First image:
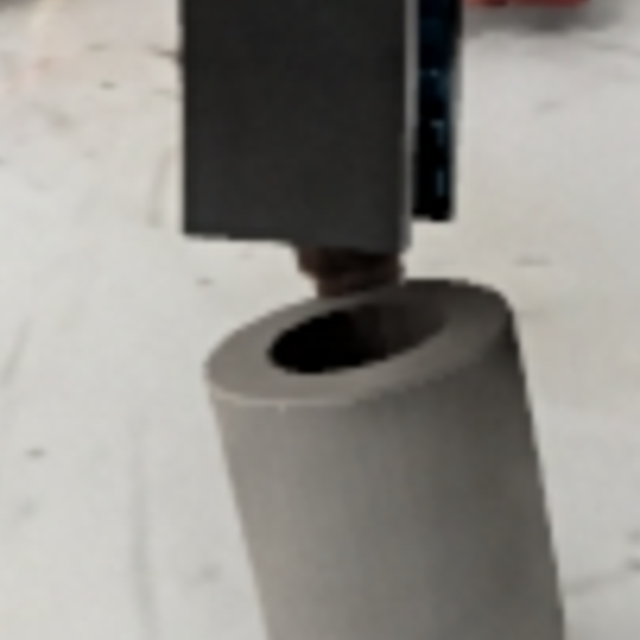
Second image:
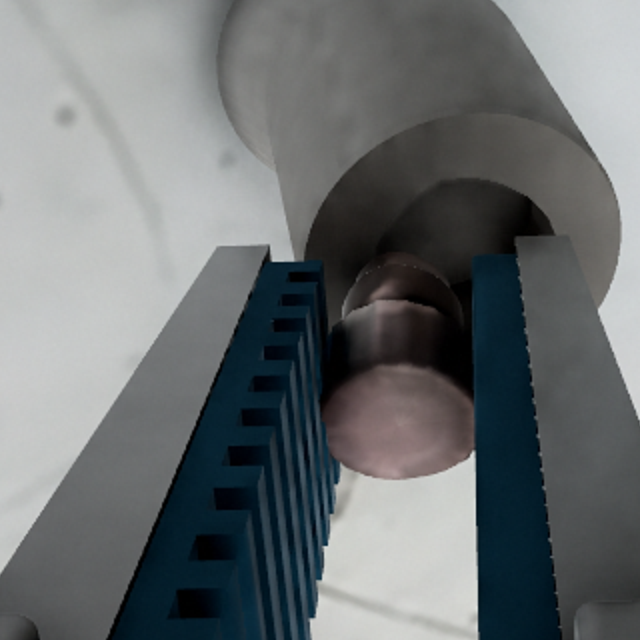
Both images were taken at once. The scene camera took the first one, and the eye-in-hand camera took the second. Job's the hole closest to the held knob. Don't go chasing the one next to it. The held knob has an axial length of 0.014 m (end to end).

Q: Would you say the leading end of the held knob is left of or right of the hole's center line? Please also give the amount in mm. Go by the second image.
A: Left, 5.0 mm
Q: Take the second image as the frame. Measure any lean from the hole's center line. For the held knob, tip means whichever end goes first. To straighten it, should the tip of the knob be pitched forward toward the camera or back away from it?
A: The tip should be pitched back away from the camera.
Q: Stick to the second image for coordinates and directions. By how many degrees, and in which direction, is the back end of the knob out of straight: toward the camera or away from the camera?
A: 3°, away from the camera
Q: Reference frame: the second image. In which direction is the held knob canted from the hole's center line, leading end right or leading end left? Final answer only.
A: Right
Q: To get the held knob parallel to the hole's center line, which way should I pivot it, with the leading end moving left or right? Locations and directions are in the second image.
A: Left
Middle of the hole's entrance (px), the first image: [356, 335]
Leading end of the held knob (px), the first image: [361, 288]
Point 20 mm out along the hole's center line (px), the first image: [297, 84]
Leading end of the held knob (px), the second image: [401, 290]
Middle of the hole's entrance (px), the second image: [464, 265]
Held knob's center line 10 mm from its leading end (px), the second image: [397, 384]
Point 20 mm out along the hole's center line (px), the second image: [531, 431]
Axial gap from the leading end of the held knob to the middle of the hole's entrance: 2.0 mm
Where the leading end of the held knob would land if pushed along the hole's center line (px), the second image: [397, 275]
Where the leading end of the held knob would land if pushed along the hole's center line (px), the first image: [366, 312]
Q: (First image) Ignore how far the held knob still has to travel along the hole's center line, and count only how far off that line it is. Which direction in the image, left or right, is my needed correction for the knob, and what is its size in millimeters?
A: Left, 1.2 mm
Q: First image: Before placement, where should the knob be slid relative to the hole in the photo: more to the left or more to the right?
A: It should be slid more to the left.
